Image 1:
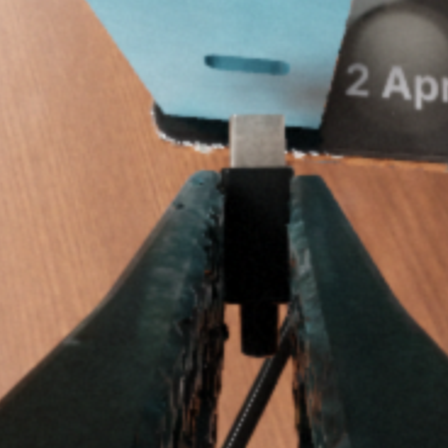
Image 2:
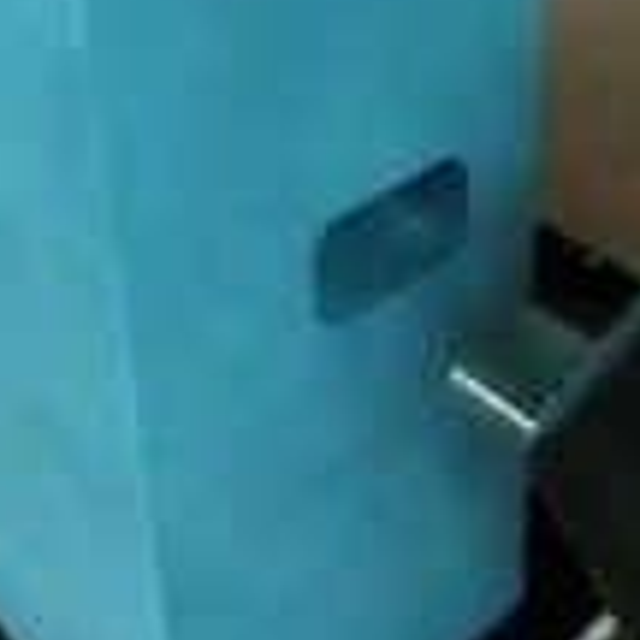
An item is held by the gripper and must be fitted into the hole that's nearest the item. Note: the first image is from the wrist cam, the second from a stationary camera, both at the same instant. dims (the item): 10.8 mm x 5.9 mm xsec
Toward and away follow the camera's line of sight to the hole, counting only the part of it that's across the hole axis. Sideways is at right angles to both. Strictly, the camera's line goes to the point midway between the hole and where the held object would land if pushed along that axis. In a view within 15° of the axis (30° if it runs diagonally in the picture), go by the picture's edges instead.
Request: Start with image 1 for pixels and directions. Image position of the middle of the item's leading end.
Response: (256,114)

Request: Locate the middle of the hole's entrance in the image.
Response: (247,65)

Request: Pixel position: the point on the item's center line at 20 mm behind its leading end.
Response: (258,261)

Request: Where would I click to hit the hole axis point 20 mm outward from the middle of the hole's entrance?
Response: (231,210)

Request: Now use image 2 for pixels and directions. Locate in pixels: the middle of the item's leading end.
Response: (488,346)

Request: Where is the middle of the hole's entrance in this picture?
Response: (393,240)

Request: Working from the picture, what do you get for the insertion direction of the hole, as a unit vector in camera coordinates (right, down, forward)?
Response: [-0.65, -0.31, 0.69]

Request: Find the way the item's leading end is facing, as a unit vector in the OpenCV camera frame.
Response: [-0.73, -0.38, 0.56]

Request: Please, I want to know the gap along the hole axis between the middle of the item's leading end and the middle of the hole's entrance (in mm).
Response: 5.9

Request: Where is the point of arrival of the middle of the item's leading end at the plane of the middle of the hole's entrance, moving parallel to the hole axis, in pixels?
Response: (417,299)

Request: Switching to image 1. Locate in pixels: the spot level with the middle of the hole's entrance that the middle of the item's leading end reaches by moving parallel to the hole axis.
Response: (260,76)

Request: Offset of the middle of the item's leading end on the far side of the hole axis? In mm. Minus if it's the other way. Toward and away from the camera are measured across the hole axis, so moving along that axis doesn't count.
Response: 5.2

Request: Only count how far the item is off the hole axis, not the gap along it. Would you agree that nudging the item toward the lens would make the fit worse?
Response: No

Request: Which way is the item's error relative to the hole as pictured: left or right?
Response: Right

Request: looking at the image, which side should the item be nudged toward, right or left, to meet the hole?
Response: left

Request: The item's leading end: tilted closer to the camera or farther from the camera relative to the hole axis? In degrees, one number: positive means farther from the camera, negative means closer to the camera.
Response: -7

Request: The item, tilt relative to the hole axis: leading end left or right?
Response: left

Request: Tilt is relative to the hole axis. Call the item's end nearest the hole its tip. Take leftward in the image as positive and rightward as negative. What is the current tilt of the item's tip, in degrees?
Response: 7°

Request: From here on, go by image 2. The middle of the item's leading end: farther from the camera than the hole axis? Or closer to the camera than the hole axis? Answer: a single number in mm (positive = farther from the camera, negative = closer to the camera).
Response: 5.2

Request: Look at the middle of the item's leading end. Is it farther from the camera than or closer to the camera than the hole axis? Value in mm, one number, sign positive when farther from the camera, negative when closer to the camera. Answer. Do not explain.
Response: 5.2
